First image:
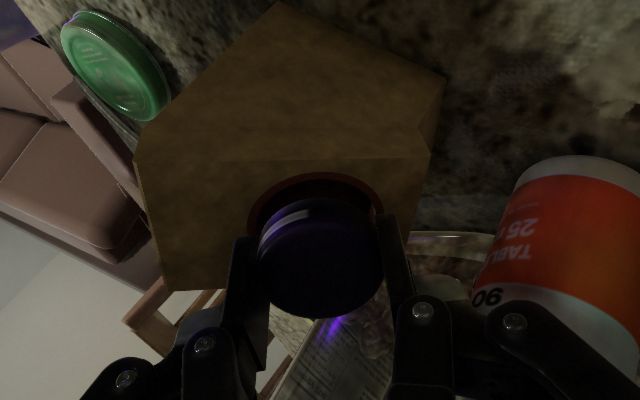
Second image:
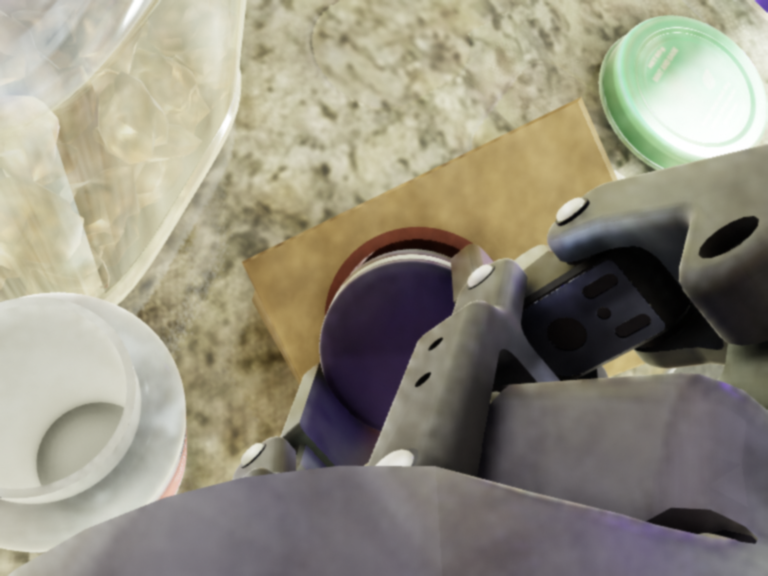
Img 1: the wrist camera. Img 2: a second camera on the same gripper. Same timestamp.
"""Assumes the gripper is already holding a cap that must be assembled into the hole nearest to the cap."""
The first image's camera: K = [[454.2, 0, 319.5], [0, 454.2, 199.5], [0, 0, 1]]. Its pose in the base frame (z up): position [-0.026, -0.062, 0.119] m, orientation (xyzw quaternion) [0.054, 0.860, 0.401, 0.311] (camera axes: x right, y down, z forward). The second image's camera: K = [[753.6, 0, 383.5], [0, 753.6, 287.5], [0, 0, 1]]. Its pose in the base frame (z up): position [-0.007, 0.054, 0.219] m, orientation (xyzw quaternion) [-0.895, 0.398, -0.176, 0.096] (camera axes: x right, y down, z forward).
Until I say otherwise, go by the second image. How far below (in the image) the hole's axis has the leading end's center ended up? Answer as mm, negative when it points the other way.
-0.3
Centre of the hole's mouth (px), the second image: (419, 324)
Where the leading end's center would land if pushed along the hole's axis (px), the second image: (419, 323)
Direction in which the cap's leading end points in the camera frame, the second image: [0.06, -0.26, 0.96]
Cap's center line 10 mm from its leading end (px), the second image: (411, 347)
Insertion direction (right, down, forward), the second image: [0.20, -0.18, 0.96]
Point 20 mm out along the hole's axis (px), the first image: (323, 270)
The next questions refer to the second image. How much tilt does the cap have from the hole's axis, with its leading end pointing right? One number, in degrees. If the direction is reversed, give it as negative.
-8
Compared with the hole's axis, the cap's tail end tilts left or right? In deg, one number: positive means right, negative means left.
8
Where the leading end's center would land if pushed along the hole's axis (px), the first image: (316, 226)
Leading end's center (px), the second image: (412, 332)
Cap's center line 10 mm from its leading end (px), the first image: (320, 266)
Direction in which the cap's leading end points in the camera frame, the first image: [-0.03, -0.56, 0.83]
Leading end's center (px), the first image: (319, 246)
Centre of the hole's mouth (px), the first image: (316, 226)
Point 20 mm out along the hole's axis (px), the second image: (404, 345)
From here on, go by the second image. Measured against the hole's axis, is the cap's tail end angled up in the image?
No
